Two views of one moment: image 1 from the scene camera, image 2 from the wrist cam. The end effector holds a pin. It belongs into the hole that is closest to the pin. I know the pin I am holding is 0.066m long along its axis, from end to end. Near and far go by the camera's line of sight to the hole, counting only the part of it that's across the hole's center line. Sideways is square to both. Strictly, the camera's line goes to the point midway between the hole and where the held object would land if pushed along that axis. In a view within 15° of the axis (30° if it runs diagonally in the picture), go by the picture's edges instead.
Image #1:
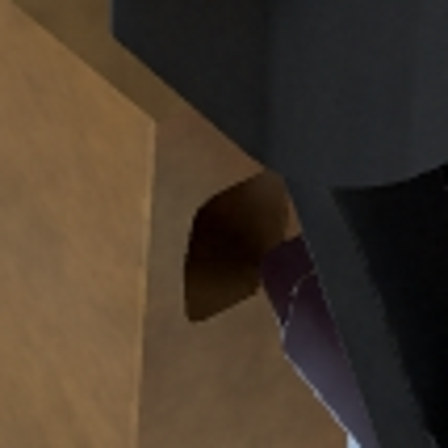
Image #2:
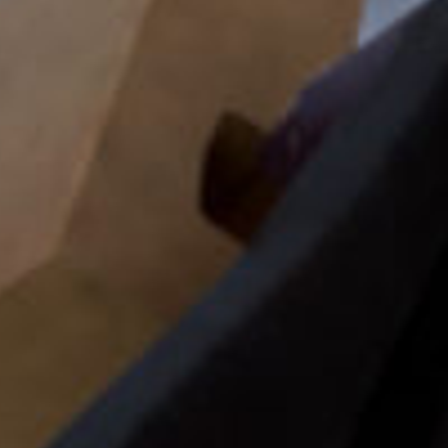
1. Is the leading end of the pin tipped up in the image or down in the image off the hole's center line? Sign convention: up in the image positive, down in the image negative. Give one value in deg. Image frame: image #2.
-1

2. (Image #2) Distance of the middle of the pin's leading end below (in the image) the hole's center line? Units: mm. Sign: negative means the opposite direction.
0.3

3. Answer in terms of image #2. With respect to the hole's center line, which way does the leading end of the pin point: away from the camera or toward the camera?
Toward

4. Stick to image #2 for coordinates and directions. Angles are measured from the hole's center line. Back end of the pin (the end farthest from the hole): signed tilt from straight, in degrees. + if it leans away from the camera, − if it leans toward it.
10°

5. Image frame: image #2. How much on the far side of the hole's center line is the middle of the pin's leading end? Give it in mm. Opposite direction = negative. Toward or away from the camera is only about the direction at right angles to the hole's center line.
-1.9

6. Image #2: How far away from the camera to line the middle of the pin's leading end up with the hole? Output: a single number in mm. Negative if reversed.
1.9

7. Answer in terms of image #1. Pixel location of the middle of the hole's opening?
[236, 245]

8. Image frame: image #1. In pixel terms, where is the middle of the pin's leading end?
[286, 257]

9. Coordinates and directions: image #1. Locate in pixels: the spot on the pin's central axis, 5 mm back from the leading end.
[323, 303]

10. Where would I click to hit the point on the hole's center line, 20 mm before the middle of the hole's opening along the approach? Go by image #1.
[409, 391]

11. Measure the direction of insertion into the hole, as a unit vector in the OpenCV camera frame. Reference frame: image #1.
[-0.62, -0.53, 0.58]

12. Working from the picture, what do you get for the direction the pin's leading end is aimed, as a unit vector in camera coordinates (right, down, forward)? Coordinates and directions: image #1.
[-0.54, -0.67, 0.51]

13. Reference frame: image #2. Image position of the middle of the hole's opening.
[251, 183]

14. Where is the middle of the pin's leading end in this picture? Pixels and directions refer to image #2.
[278, 169]

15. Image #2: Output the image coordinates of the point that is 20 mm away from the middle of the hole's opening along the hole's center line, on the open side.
[415, 75]

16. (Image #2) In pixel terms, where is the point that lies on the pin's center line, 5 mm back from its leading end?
[323, 139]

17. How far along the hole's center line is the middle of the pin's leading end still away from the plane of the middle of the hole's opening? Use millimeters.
4.8 mm

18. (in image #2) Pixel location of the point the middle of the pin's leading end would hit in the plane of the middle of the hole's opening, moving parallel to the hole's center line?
[241, 194]

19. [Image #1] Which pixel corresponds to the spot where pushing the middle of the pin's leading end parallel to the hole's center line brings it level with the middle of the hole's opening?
[245, 223]
